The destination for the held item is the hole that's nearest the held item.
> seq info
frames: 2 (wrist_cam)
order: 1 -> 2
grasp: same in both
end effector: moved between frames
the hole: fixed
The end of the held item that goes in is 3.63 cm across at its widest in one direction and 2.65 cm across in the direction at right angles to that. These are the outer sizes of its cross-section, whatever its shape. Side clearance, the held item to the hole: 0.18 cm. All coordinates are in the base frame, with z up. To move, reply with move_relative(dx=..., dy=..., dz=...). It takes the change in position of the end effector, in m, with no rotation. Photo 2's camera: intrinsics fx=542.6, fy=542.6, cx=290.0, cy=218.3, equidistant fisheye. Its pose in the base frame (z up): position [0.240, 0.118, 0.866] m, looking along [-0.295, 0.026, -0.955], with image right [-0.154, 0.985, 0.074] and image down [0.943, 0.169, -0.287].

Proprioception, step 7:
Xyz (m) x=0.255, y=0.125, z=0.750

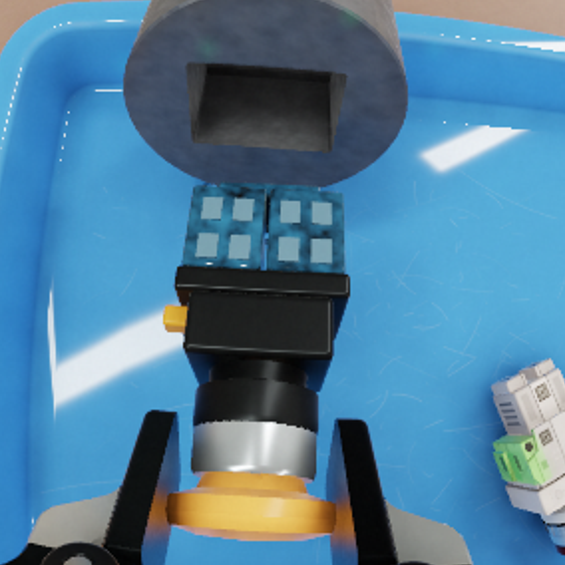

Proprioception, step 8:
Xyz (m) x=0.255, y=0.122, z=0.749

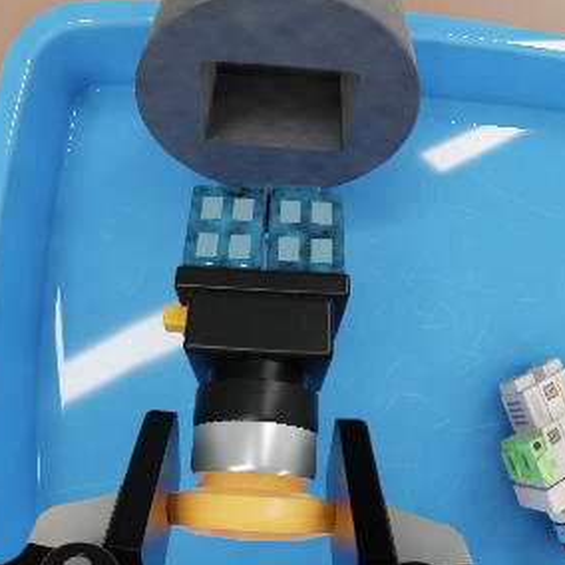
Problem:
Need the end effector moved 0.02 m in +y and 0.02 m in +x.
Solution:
move_relative(dx=0.020, dy=0.020, dz=0.000)
